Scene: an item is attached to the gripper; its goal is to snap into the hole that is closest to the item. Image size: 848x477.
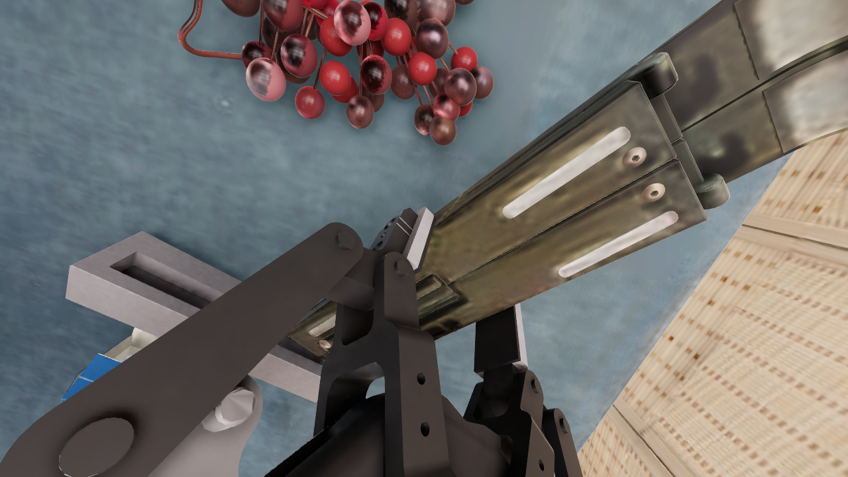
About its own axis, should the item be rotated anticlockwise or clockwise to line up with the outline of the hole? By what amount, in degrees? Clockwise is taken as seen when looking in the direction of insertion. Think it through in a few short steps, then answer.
Across its leading end, its midline runs from [290, 324] to [354, 367]
Matched to the hole, that would run from [290, 325] to [355, 366]
So it's rolled about 2° clockwise
=> anticlockwise, 2°
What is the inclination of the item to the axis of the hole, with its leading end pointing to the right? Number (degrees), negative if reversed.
-11
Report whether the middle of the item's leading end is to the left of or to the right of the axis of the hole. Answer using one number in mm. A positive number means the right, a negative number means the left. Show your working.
Leading end at [324, 347], hole at [290, 338]
Gap along the axis ≈ 9.6 mm
Pushed straight in, it lands at [317, 354]
Its miss has a component of 31.1 px to the right
Scale that way ≈ 1.44 px/mm
Offset = 31.1 / 1.44 = 21.6 mm
=> 21.6
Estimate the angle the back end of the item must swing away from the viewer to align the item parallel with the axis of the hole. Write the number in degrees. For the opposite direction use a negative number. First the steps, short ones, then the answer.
Leading end at [324, 347]
50 mm back along its center line: [369, 321]
If it were straight, that would be at [361, 304]
The difference has a component of 7.2 px toward the viewer
At about 1.18 px/mm, that's 7.2 / 1.18 = 6.1 mm
Its back end leans asin(6.1 / 50) = 7° that way, so its leading end points away from the viewer
=> 7
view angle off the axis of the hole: 36°
